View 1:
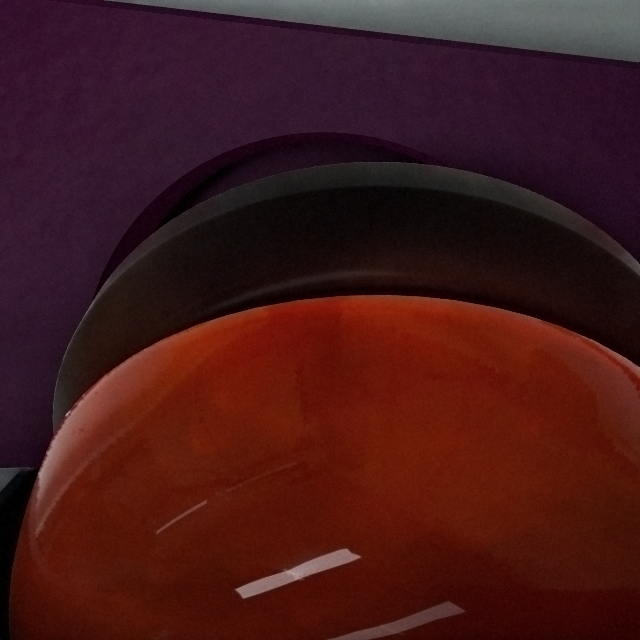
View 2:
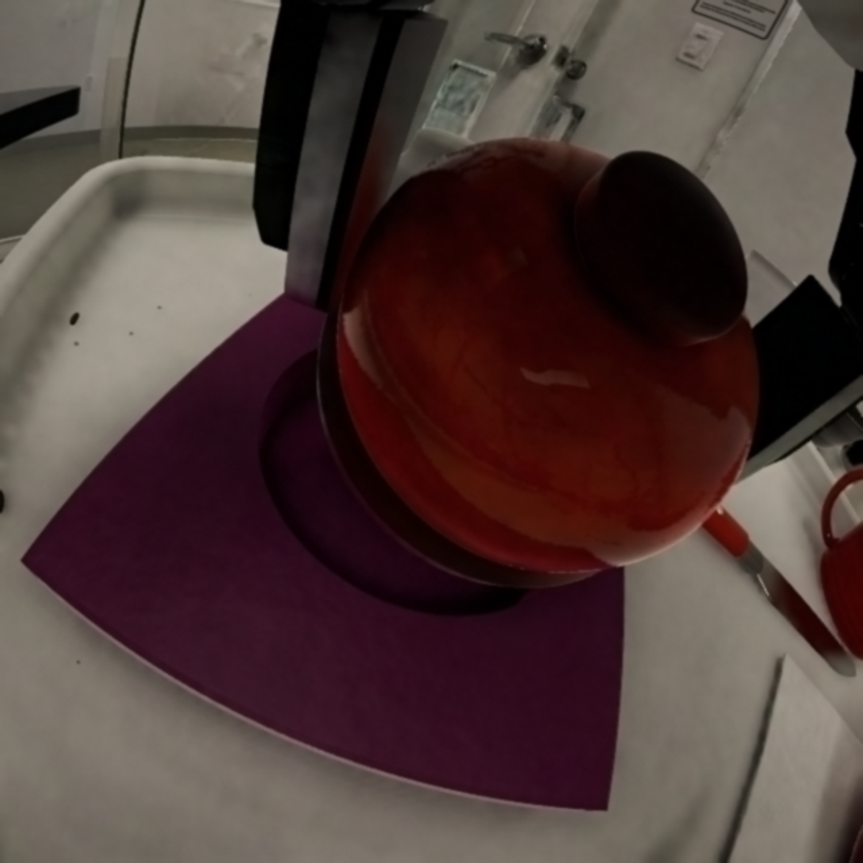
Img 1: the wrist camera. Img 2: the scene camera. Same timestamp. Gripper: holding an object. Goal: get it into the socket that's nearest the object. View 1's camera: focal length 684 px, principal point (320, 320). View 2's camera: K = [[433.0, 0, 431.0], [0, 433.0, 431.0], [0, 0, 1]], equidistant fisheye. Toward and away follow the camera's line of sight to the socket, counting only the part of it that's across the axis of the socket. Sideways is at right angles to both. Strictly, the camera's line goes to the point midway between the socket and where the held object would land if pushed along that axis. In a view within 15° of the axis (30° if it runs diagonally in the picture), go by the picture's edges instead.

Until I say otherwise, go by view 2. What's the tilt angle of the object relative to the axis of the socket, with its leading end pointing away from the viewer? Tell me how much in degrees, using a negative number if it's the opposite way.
24
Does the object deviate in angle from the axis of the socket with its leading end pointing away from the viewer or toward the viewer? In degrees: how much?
away, 24 degrees
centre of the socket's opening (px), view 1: (321, 384)
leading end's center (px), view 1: (371, 444)
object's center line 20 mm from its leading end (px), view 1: (371, 595)
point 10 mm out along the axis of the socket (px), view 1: (317, 404)
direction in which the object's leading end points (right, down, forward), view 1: [0.06, -0.58, 0.81]
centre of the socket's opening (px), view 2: (435, 446)
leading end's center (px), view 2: (517, 385)
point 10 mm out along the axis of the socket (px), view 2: (453, 415)
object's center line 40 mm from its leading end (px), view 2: (661, 254)
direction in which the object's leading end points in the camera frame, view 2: [-0.26, 0.29, 0.92]
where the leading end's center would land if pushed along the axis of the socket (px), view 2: (466, 460)
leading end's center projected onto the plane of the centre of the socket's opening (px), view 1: (370, 390)
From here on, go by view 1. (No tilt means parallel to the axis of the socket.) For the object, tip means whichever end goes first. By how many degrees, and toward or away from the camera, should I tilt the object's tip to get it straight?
25 degrees, away from the camera.
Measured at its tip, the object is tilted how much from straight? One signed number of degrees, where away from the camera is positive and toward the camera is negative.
-25°
